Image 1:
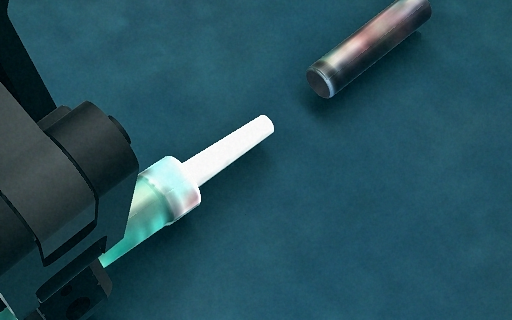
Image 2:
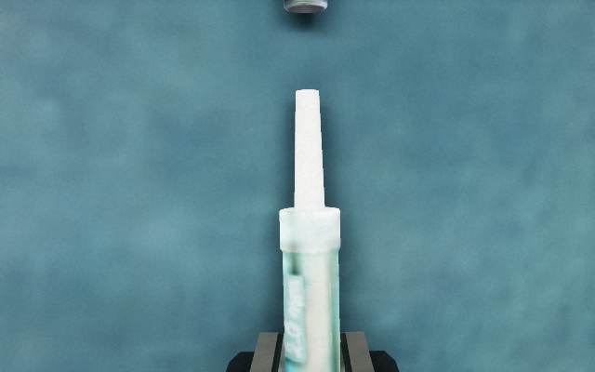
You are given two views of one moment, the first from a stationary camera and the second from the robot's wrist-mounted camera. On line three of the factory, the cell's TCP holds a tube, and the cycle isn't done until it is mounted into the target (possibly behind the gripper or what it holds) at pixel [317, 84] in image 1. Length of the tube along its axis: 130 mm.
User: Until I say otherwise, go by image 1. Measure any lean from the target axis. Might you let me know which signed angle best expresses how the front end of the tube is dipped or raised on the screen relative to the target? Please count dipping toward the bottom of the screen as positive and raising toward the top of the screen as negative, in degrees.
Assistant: +4°

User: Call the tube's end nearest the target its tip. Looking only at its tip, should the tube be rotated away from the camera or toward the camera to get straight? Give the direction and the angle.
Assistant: Toward the camera, 6°

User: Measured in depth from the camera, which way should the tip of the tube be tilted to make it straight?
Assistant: Toward the camera

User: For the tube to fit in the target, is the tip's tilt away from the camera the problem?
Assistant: Yes
